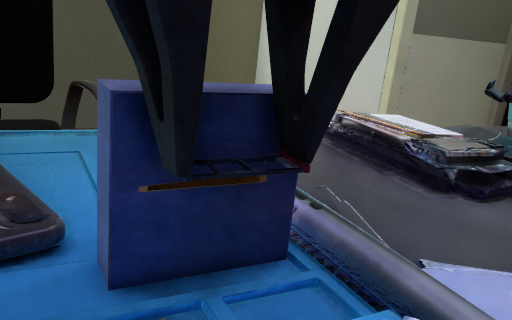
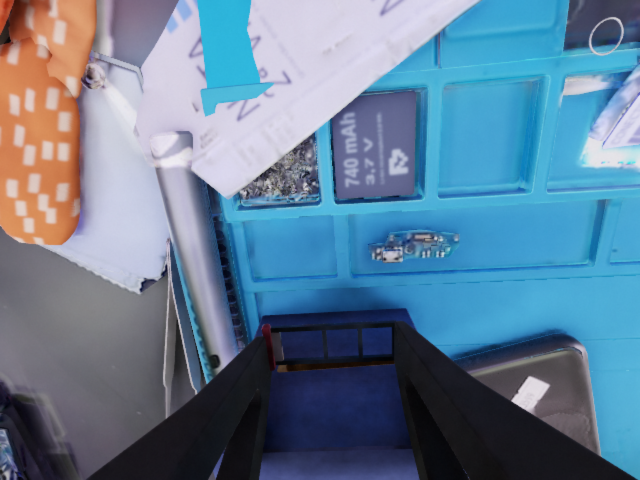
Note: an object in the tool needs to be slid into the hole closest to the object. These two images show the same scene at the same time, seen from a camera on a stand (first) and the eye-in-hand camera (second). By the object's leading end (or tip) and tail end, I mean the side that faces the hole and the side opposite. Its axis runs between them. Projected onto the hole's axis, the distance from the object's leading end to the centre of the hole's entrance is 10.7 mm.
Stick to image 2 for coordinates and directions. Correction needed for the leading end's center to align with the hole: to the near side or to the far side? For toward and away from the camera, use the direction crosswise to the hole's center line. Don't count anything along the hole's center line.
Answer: Far side

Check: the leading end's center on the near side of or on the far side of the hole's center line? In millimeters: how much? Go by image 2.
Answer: Near side, 12.1 mm

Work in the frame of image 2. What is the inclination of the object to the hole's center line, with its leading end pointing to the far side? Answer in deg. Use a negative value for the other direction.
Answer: 0

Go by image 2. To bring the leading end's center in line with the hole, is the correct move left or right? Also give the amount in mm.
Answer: Right, 3.3 mm

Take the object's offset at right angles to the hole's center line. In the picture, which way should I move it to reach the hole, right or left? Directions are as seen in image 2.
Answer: right

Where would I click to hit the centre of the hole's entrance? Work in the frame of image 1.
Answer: [207, 181]

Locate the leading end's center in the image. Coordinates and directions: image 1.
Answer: [231, 156]

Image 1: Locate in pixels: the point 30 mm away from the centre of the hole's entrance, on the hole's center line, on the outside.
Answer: [245, 216]

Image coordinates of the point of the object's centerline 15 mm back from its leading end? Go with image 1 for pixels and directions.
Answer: [251, 172]

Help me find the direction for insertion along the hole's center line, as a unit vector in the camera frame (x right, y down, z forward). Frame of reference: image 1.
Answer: [-0.46, -0.30, 0.83]

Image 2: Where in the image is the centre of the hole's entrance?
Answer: [341, 365]

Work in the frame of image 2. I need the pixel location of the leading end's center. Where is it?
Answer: [331, 366]

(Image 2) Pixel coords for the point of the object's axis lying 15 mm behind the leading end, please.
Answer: [328, 326]

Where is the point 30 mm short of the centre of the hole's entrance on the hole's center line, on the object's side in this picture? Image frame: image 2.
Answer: [336, 293]

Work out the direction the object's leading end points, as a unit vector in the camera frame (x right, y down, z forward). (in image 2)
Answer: [0.07, 0.95, 0.31]

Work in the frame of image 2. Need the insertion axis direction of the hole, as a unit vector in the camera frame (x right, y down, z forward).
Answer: [0.08, 0.95, 0.31]

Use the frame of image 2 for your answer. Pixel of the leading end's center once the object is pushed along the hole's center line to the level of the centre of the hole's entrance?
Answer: [334, 392]

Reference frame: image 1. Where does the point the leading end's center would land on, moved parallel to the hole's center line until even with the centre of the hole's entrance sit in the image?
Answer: [218, 147]
